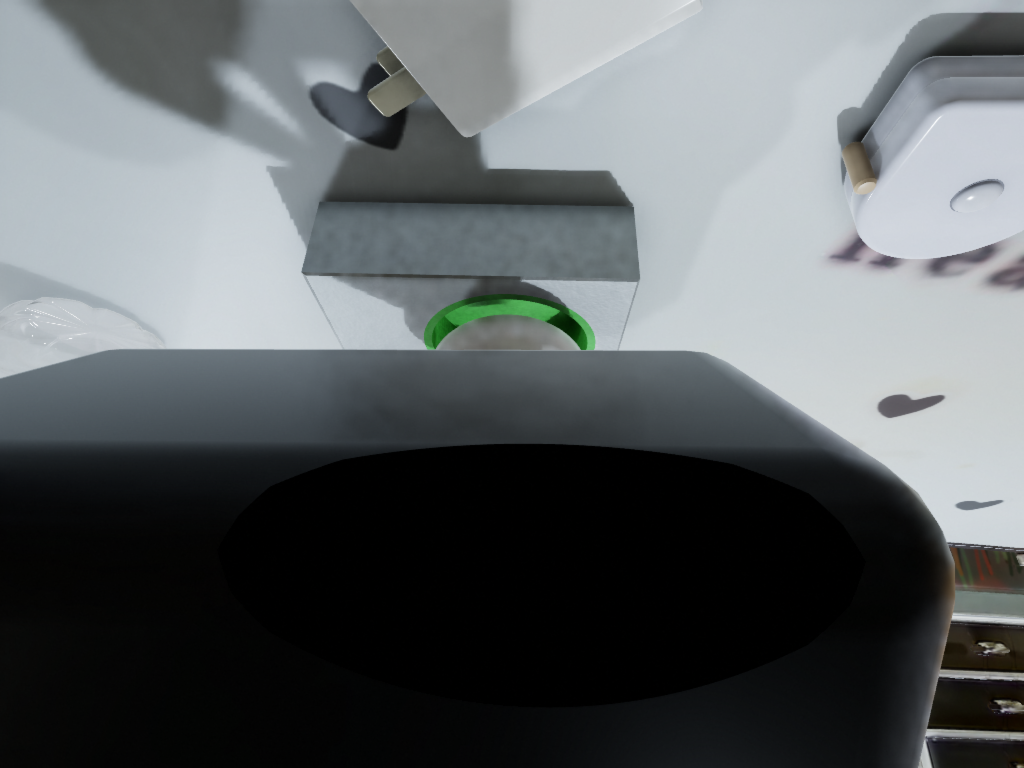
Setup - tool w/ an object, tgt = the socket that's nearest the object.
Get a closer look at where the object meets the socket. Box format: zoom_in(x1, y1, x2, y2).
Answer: zoom_in(390, 250, 650, 510)
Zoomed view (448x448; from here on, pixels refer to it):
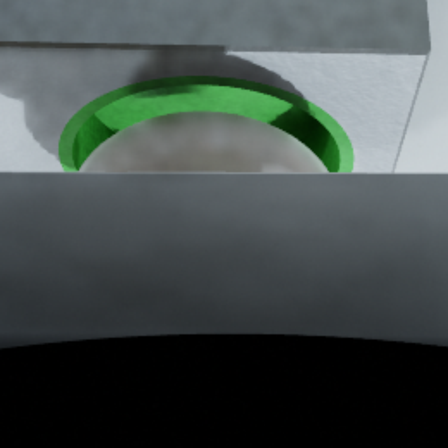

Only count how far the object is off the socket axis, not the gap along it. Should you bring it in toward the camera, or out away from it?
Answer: Out away from it

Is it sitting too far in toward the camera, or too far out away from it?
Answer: Too far in toward the camera

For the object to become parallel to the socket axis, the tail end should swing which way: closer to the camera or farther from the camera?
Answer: farther

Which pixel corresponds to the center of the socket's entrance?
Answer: (205, 164)

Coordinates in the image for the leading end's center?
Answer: (204, 218)

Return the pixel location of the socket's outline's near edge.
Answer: (209, 85)

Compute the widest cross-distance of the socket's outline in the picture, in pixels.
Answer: 268 px

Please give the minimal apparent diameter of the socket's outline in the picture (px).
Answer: 141 px

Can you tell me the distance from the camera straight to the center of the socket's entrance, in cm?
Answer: 18.8 cm

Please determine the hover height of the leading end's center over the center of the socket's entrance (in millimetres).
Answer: 14 mm

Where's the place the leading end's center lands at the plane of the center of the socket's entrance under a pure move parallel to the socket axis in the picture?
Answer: (207, 155)
